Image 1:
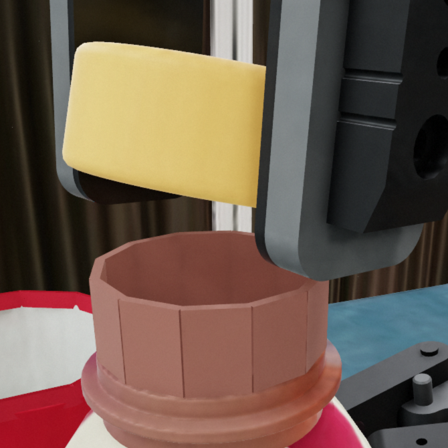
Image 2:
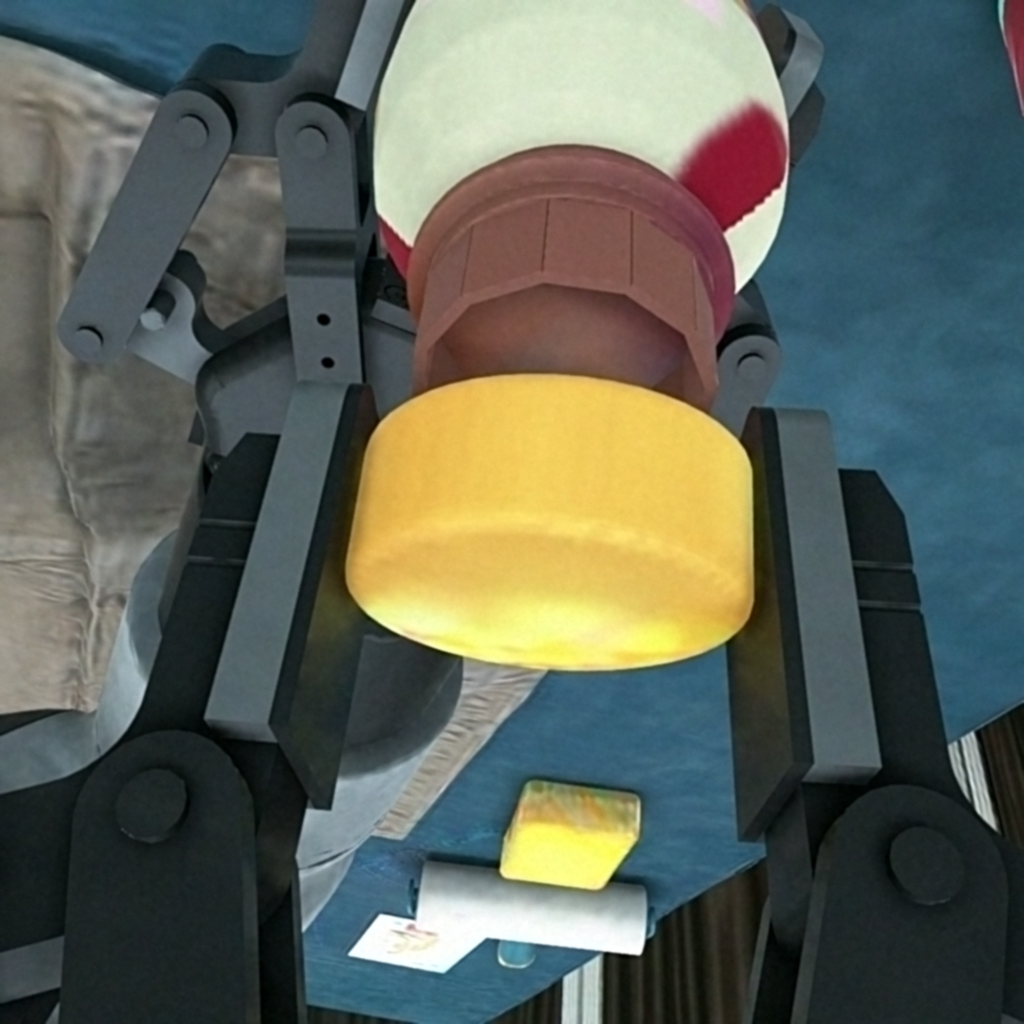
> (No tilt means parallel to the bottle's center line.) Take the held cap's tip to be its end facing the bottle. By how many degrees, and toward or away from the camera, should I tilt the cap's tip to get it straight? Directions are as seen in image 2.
14 degrees, away from the camera.
